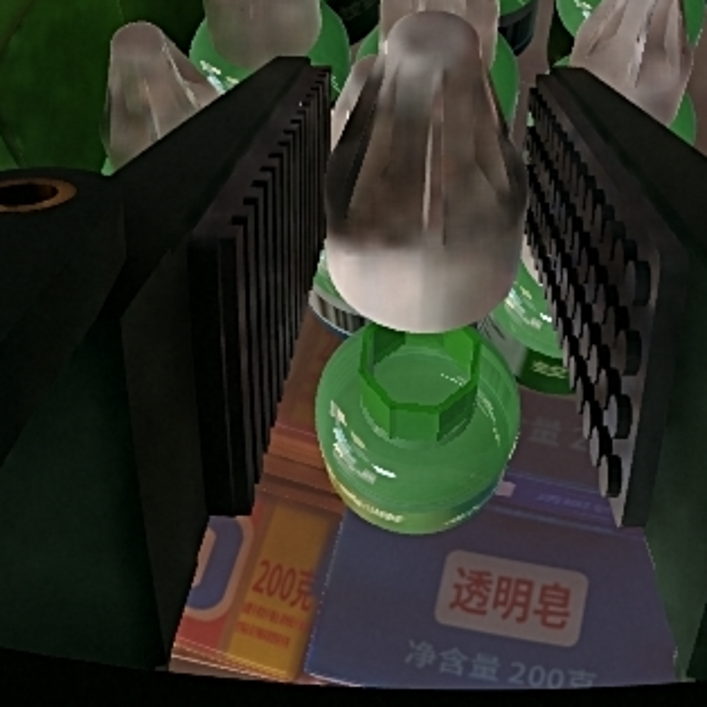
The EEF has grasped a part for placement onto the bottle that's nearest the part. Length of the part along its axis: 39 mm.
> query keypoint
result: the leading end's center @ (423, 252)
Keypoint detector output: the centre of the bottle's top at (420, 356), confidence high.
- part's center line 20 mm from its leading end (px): (428, 153)
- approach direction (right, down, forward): [-0.02, 0.55, 0.84]
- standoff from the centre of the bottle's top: 32.6 mm
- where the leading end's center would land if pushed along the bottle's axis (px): (419, 344)
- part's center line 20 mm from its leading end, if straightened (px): (426, 172)
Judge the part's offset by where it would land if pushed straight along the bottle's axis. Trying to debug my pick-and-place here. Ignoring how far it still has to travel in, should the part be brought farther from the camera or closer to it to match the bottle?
Closer
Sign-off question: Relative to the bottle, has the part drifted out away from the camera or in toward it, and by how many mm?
Out away from the camera, 2.2 mm
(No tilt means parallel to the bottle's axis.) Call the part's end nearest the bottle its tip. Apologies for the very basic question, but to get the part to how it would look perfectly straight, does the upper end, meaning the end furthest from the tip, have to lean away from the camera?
No
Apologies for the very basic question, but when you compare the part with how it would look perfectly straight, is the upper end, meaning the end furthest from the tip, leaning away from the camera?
Yes
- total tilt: 8 degrees
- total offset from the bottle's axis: 2.2 mm
